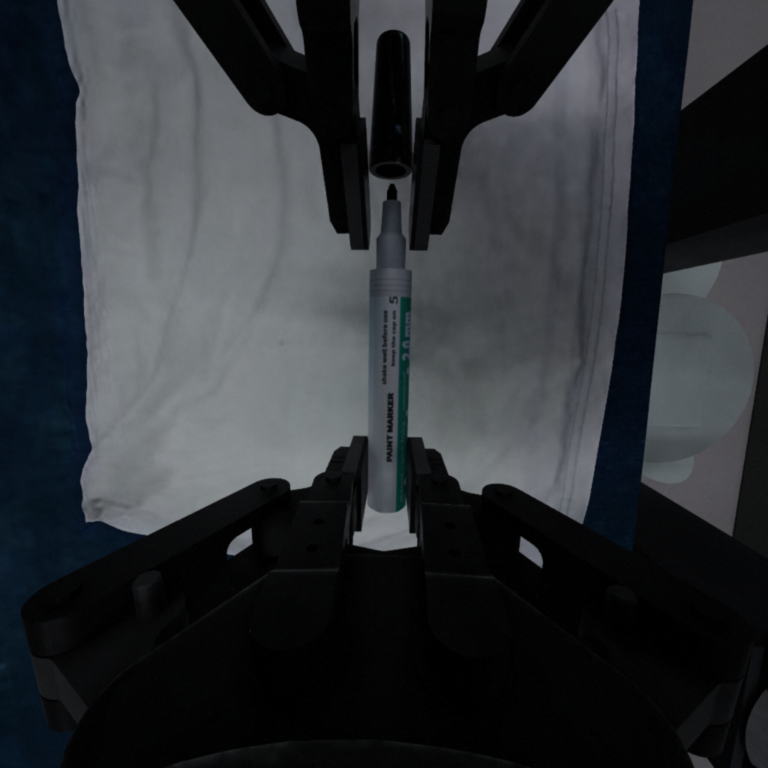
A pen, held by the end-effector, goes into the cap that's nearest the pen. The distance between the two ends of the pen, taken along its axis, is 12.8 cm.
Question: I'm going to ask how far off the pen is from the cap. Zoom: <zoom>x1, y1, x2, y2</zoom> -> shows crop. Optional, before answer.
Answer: <zoom>340, 140, 460, 260</zoom>
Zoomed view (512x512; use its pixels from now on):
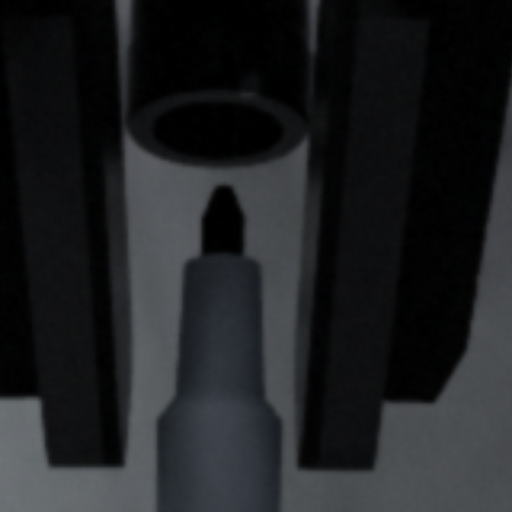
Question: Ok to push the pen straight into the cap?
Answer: Not yet. Move the pen 1.7 mm further from the camera. Then slide it straight in.
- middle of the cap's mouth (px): [217, 131]
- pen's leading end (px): [223, 187]
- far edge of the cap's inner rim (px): [217, 159]
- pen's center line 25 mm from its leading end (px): [218, 484]
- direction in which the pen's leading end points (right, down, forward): [0.02, -0.99, -0.15]
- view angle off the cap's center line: 67.8°
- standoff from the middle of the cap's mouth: 5.3 mm
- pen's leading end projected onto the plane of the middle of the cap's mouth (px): [225, 122]
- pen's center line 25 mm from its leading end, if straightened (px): [217, 484]
